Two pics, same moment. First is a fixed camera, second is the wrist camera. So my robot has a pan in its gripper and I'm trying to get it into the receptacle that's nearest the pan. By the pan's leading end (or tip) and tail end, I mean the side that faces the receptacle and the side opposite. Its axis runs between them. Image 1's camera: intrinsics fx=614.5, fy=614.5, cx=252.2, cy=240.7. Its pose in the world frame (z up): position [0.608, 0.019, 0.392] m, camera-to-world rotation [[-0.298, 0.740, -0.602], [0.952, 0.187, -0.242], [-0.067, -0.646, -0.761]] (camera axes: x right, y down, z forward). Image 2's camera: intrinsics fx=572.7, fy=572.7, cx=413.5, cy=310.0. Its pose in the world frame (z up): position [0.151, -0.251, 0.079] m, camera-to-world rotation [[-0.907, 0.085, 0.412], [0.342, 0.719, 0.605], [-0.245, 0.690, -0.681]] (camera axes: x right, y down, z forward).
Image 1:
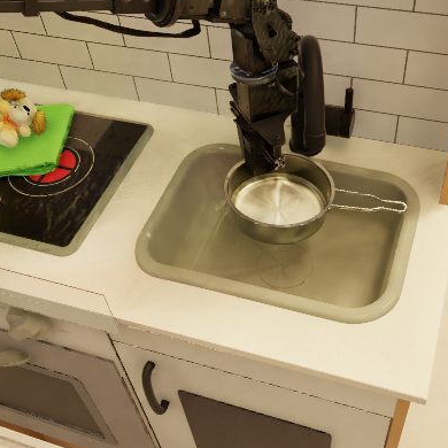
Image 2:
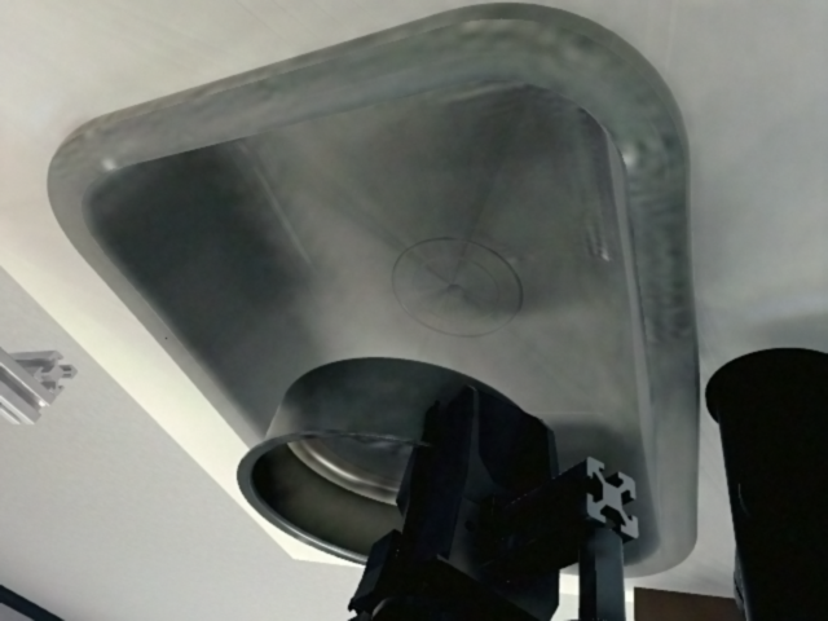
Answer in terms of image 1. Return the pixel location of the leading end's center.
(278,210)
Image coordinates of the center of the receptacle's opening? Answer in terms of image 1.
(279,218)
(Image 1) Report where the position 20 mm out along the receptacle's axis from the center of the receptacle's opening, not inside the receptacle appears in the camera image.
(278,203)
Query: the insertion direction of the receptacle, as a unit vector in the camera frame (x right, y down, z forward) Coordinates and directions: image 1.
[0.07, 0.65, 0.76]
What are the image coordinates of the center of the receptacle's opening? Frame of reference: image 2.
(413,416)
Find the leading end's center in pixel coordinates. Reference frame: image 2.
(410,435)
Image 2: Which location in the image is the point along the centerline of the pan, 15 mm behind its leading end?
(402,475)
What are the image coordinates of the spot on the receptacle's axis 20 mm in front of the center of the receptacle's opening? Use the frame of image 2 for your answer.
(398,465)
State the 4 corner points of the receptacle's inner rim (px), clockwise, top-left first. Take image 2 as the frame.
(34,180), (627,37), (675,580), (341,543)
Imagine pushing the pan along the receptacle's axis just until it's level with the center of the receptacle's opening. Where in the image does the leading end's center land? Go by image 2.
(416,414)
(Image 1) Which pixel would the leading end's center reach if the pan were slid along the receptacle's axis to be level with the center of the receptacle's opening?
(278,216)
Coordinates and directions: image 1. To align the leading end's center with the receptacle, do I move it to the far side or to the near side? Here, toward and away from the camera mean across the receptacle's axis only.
Near side
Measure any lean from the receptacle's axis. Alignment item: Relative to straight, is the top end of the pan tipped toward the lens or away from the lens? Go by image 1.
The top end is tipped 1.5° away from the lens.
